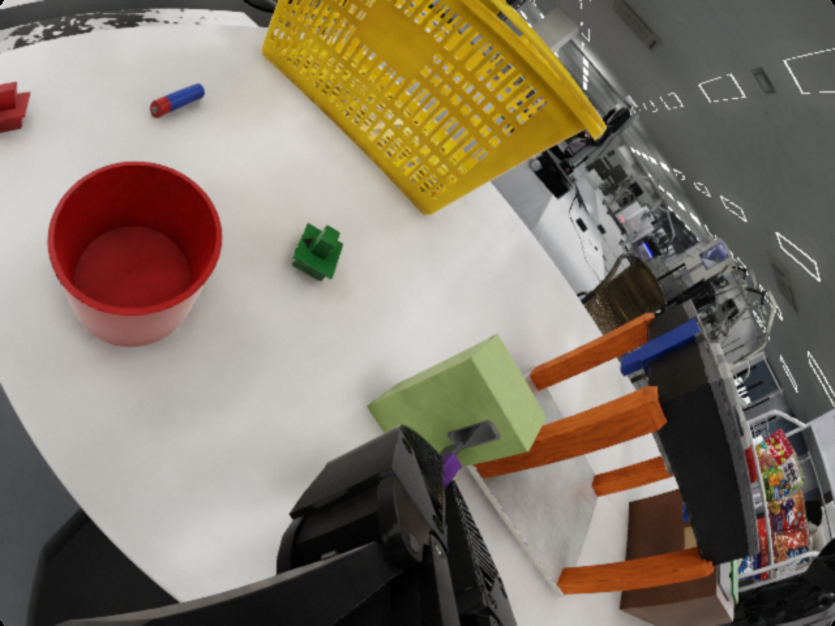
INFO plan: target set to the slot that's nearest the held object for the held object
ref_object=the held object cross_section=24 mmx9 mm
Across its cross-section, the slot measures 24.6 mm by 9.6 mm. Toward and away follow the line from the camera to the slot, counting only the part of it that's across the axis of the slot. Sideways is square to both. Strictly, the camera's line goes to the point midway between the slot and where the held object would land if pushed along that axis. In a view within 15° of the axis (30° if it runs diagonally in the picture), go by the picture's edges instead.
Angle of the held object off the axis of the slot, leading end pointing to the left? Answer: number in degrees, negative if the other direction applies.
0
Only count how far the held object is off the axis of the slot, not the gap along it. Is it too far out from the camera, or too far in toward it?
Too far out from the camera, 8.9 mm.
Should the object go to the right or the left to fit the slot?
It should go to the right.
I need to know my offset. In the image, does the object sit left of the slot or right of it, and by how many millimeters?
Left of it, 3.5 mm
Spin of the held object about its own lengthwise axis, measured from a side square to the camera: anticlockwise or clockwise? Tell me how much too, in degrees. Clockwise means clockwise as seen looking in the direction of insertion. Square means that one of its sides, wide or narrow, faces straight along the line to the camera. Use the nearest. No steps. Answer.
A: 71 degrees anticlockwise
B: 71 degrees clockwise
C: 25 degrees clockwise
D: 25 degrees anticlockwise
C
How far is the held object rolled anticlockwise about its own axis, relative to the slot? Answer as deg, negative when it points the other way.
+1
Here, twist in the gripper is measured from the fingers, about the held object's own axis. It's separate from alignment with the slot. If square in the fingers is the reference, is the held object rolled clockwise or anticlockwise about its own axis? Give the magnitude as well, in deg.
1 degree anticlockwise
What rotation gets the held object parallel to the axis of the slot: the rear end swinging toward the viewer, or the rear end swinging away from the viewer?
Away
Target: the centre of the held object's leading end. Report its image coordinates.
x=457, y=443
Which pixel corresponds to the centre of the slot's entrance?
x=472, y=435
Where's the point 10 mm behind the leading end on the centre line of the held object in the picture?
x=447, y=454
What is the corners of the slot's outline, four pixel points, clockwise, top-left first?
x=449, y=433, x=487, y=421, x=497, y=438, x=459, y=448
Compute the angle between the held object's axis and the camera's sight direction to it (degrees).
43
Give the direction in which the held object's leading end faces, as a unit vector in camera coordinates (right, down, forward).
[0.52, -0.24, 0.82]
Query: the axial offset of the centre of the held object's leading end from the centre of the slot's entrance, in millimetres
2.3
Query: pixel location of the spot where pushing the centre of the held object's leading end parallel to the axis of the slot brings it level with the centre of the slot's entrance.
x=459, y=441
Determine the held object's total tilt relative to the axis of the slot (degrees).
5
